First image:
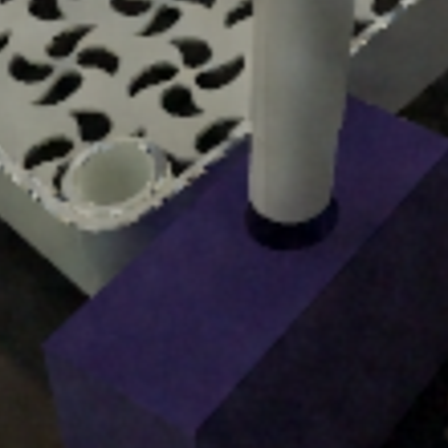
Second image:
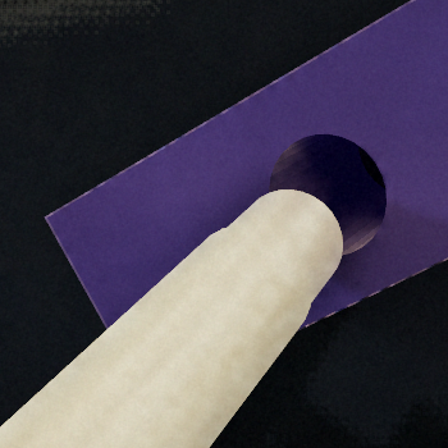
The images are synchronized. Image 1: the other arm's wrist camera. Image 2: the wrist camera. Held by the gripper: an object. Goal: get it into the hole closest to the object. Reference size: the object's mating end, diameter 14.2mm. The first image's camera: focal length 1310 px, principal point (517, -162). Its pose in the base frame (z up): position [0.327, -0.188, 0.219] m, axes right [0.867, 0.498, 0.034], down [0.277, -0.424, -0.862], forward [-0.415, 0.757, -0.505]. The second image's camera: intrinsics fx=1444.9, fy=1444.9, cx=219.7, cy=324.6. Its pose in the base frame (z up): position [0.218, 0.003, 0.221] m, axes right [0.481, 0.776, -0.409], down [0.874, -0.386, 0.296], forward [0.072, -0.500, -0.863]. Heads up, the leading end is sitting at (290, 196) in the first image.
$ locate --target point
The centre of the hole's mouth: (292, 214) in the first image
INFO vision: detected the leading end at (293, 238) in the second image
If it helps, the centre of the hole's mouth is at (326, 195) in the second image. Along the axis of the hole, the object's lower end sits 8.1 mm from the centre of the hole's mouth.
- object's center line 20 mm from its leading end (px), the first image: (297, 102)
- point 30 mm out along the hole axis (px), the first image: (281, 74)
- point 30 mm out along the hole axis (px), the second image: (229, 257)
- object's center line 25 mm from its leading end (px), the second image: (227, 311)
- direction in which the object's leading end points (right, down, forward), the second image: [0.32, -0.36, 0.88]
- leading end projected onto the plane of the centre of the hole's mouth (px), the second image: (317, 222)
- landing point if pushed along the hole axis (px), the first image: (292, 232)

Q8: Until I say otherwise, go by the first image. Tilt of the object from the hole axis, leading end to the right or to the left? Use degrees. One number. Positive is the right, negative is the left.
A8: -6.0

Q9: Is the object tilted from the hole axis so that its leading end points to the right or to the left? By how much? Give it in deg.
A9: 6.0° left

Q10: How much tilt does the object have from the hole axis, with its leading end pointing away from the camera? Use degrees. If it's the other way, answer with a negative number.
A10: 1.5

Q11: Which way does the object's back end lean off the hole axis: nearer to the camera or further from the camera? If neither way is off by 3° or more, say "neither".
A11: neither

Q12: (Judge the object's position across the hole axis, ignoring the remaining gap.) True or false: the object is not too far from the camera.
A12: True

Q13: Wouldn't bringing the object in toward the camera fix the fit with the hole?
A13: No
